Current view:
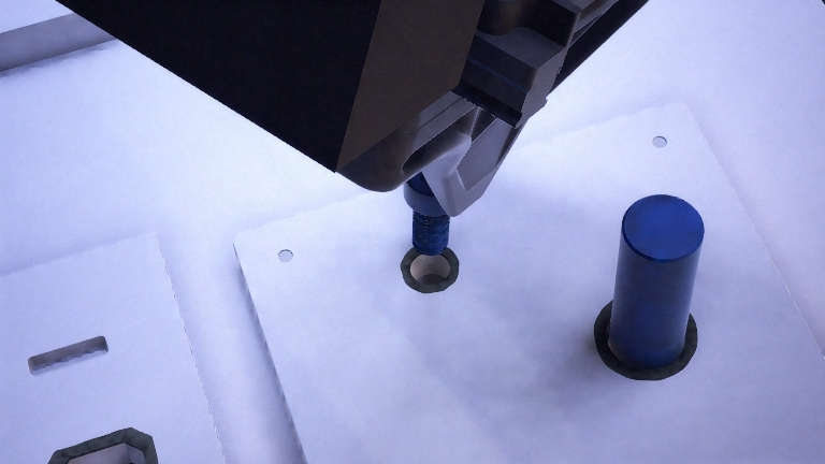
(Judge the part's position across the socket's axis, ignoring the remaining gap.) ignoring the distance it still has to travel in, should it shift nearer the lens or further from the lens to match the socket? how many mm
nearer the lens, 6 mm
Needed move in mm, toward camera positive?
6 mm
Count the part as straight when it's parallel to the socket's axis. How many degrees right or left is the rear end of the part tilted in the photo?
3.3° right.
